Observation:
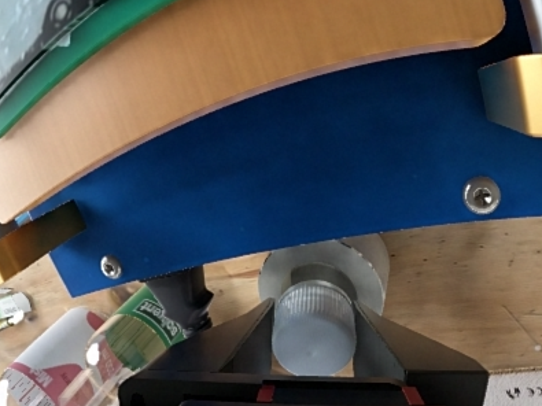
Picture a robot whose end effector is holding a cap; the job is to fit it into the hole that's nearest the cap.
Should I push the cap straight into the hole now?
Not yet. Tilt the cap's back end 12° left and 5° farther from the camera, pivoting on its leading end. Move the cap 1 mm left and 3 mm closer to the camera. Then guide it straight in.

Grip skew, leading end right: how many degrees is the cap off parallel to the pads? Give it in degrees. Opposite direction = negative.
+1

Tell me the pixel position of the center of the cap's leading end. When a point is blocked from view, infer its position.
(314, 314)

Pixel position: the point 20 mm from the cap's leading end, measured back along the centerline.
(314, 343)

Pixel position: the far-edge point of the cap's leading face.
(302, 342)

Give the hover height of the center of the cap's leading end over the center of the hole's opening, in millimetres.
9 mm

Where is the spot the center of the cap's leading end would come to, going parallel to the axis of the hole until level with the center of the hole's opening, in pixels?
(319, 303)
